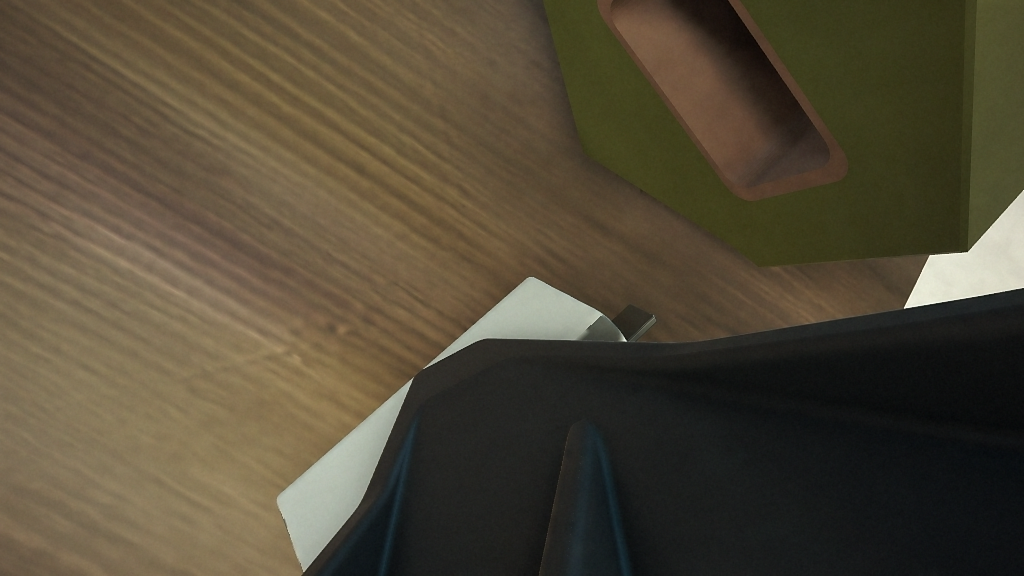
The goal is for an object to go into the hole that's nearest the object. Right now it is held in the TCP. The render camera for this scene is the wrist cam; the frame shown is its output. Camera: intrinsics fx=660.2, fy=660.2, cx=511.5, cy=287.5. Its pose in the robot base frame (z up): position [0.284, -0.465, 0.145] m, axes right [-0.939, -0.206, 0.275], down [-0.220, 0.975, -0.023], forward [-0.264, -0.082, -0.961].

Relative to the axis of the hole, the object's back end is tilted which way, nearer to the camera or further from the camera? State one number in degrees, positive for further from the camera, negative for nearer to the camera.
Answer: +1
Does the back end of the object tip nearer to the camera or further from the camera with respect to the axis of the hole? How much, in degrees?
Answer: further, 1 degree
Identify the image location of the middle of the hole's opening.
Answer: (711, 80)
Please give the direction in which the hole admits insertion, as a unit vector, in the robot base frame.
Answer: [-0.60, -0.80, 0.00]
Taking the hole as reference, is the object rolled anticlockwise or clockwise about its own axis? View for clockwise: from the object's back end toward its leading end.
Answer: clockwise
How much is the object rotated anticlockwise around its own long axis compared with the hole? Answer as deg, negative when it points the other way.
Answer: -22
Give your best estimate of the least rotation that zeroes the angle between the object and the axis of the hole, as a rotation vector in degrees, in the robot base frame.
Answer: [1, -1, 0]
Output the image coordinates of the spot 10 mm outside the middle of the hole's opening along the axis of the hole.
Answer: (669, 117)
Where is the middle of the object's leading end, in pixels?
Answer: (659, 339)
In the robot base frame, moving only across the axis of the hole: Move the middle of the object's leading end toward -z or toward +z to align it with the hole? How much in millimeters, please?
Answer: +z, 1.2 mm
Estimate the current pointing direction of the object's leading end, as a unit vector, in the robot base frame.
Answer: [-0.60, -0.80, 0.02]
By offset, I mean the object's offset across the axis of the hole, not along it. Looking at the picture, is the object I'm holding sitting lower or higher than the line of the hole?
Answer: lower
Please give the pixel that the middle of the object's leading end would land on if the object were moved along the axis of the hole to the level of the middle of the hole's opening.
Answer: (796, 205)
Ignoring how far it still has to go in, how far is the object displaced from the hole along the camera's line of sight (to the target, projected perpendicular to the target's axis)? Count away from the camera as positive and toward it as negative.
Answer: +7.7 mm
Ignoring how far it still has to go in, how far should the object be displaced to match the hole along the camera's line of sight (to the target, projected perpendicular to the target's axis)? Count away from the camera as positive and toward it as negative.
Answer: -7.7 mm
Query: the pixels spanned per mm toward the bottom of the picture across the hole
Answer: 6.3
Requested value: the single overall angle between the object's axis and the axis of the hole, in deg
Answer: 1 degree
